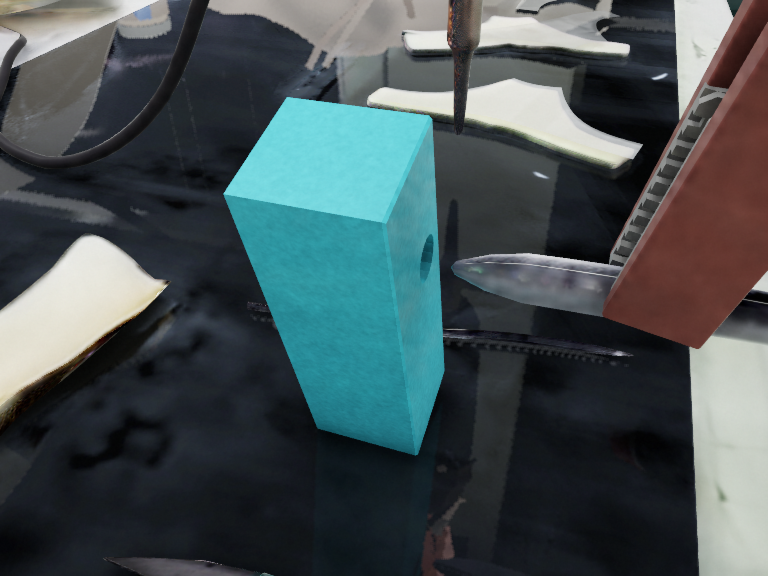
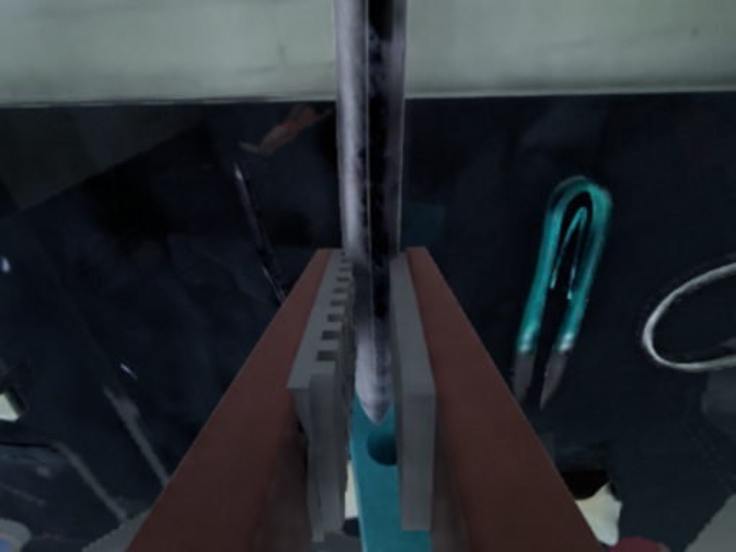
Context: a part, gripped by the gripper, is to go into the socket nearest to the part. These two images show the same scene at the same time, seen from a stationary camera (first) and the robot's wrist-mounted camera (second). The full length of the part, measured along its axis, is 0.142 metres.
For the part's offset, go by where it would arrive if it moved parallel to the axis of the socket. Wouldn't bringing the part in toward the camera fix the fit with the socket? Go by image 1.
Yes
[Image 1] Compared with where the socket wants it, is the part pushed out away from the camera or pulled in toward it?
Pushed out
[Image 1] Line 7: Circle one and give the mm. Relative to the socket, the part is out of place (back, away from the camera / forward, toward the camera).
Back, away from the camera, 3.7 mm
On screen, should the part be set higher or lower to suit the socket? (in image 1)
higher
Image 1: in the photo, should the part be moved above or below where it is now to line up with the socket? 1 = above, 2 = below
1
